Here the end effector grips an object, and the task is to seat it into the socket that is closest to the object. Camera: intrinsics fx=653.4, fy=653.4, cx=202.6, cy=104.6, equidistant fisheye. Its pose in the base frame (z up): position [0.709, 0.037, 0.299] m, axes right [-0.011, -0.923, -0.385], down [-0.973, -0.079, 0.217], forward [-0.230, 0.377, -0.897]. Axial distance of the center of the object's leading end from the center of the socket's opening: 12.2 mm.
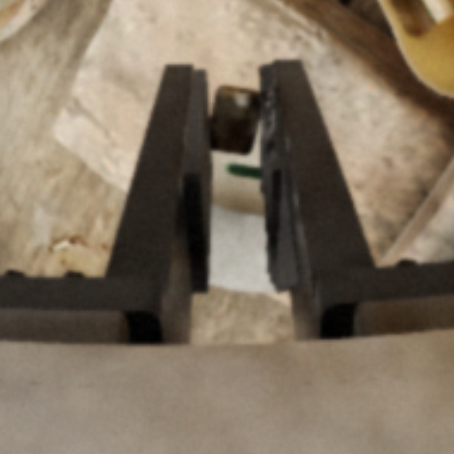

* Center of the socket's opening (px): [251, 172]
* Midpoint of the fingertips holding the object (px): [235, 119]
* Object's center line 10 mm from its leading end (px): [236, 113]
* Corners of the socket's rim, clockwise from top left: [228, 162], [273, 170], [275, 181], [228, 174]
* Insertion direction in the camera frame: [-0.16, 0.94, 0.30]
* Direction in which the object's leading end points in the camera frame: [-0.16, 0.87, 0.47]
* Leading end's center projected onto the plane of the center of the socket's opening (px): [219, 195]
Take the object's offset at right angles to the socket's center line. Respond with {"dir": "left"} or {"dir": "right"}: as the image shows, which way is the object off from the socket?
{"dir": "left"}
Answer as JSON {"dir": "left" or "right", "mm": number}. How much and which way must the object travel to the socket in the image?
{"dir": "right", "mm": 6.8}
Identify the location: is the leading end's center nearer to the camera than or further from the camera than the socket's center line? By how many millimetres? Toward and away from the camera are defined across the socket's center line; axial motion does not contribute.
Nearer, 19.0 mm
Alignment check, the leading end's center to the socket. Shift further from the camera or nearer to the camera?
Further
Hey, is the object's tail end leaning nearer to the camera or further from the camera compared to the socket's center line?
Nearer
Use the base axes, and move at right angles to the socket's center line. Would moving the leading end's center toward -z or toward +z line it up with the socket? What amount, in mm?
-z, 20.1 mm
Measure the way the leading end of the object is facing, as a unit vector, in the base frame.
[-0.95, 0.26, -0.17]
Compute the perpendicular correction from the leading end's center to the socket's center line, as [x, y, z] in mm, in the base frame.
[-0.3, -1.5, -20.1]
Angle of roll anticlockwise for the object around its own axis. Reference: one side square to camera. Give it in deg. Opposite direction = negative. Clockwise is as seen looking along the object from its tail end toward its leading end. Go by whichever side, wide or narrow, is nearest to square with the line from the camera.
7
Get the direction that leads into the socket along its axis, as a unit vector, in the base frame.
[-0.98, 0.19, 0.00]
